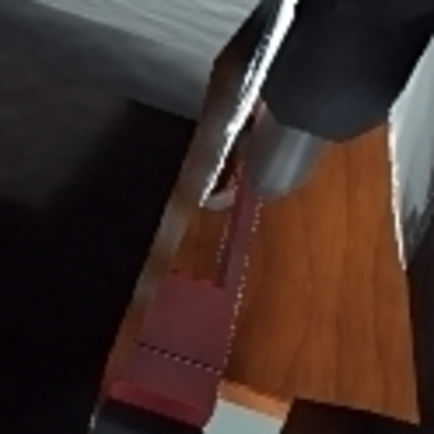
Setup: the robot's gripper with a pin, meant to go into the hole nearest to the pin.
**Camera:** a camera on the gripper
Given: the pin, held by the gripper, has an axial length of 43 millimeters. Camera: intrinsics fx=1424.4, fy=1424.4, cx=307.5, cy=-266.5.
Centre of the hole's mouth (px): [200, 185]
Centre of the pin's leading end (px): [266, 181]
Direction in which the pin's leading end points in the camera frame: [-0.29, 0.73, 0.62]
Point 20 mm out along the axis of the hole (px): [245, 82]
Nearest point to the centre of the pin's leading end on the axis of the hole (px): [220, 140]
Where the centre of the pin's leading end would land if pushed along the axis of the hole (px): [244, 225]

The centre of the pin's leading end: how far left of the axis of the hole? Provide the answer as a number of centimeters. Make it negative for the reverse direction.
-0.7

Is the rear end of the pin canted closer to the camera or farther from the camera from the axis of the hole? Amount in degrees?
Closer, 4°

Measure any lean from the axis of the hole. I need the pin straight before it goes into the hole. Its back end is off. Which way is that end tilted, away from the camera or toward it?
Toward the camera.

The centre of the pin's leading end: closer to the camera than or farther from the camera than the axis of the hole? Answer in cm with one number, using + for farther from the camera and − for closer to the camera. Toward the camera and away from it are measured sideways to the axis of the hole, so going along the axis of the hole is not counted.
-0.2

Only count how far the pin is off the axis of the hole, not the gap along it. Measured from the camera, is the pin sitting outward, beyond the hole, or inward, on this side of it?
Inward
